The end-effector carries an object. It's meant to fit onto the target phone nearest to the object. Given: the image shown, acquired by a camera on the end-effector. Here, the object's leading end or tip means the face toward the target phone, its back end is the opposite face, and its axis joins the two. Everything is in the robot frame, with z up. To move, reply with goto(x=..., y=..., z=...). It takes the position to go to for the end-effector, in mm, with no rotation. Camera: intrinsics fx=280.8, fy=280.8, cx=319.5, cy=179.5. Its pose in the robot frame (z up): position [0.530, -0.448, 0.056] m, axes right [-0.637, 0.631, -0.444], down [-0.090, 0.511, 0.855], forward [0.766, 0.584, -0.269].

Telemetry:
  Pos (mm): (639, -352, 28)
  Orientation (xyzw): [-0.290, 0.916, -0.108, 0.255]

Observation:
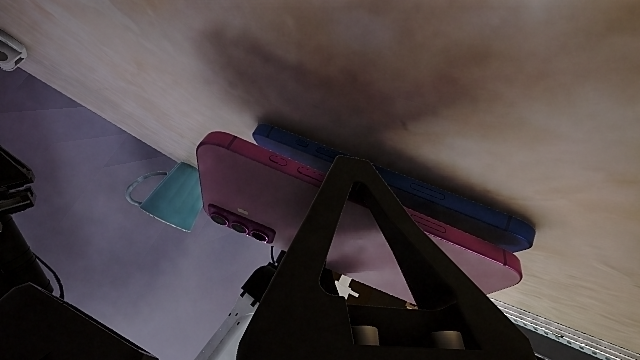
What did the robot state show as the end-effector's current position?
(639, -352, 28)
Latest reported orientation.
[-0.290, 0.916, -0.108, 0.255]
